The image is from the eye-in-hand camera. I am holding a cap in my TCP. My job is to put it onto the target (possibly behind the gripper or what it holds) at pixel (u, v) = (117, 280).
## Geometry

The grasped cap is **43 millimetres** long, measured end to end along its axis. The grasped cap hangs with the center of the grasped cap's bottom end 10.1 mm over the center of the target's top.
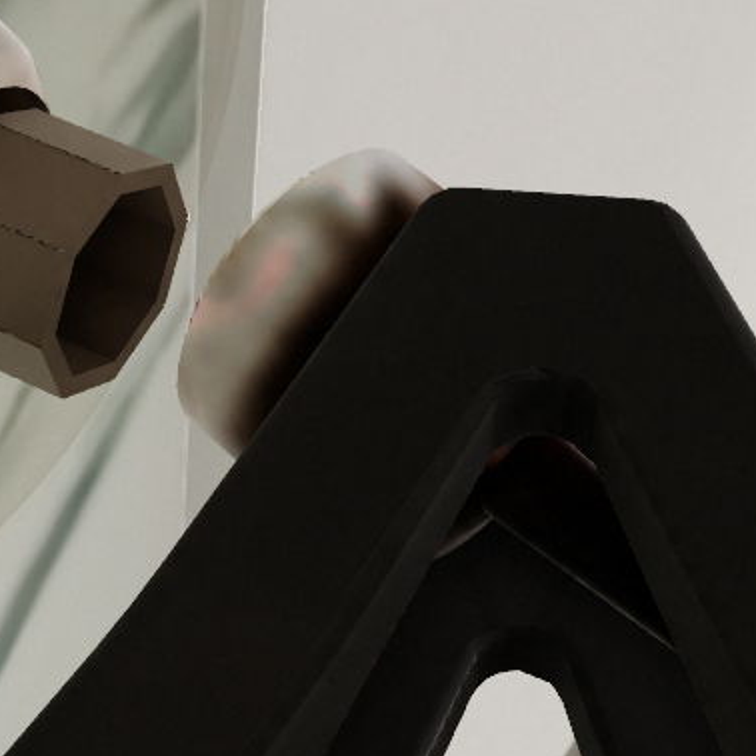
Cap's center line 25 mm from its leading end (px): (596, 531)
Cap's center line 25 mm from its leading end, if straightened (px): (663, 434)
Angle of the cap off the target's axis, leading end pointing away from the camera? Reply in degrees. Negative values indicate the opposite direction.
6
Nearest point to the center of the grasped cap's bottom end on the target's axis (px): (258, 340)
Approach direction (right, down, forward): [-0.89, -0.33, 0.31]
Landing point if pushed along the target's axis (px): (147, 222)
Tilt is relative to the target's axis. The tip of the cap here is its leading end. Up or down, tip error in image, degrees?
Up 15°
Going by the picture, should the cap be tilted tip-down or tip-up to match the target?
tip-down
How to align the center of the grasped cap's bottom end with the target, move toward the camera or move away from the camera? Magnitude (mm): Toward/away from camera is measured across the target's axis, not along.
Toward, 0.5 mm
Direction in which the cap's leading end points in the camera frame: [-0.73, -0.54, 0.42]
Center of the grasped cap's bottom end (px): (287, 279)
